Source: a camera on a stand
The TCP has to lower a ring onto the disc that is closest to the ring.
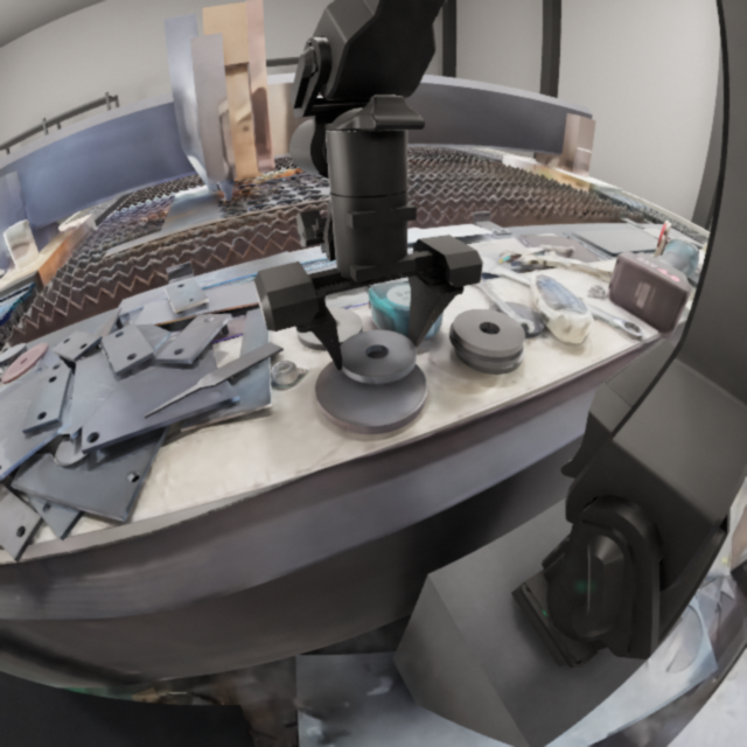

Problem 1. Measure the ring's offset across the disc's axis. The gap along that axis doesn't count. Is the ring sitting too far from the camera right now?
Yes
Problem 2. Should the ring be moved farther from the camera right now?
No
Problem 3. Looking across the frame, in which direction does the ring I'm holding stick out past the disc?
To the right.
